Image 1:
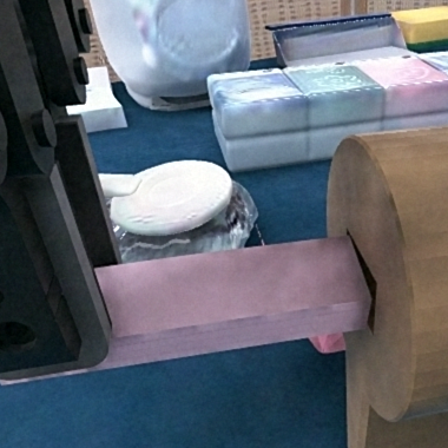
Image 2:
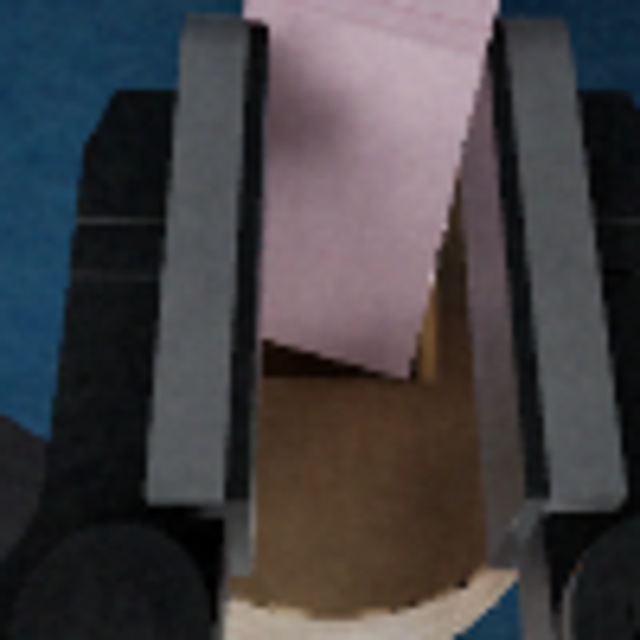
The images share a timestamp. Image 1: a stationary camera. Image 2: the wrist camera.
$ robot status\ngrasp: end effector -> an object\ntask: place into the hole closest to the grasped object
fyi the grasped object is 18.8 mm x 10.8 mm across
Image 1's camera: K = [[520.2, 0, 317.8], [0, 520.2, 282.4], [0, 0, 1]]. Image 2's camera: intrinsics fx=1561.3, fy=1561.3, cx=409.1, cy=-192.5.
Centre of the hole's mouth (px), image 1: x=359, y=280
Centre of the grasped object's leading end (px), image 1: x=357, y=281
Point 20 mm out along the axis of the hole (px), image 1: x=272, y=293
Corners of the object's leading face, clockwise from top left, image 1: x=349, y=235, x=371, y=299, x=365, y=328, x=344, y=266
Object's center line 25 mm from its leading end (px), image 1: x=246, y=296
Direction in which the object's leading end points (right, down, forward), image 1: [0.98, -0.13, 0.17]
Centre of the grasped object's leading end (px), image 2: x=341, y=311
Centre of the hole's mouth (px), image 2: x=340, y=316
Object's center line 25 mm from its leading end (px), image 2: x=350, y=231
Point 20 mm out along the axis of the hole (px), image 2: x=345, y=251
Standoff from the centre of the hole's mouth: 0.5 mm
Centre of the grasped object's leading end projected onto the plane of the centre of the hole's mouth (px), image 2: x=341, y=313
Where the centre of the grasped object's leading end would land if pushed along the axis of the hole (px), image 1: x=359, y=280
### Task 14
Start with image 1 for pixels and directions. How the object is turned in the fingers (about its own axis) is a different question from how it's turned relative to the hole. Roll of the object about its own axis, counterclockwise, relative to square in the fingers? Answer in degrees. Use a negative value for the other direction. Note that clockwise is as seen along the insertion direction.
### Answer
-16
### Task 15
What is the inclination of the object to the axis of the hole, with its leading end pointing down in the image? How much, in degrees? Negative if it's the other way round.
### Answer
1
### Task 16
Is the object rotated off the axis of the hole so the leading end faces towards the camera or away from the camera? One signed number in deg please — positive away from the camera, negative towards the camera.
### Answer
0
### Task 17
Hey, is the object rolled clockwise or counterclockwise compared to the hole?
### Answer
Clockwise
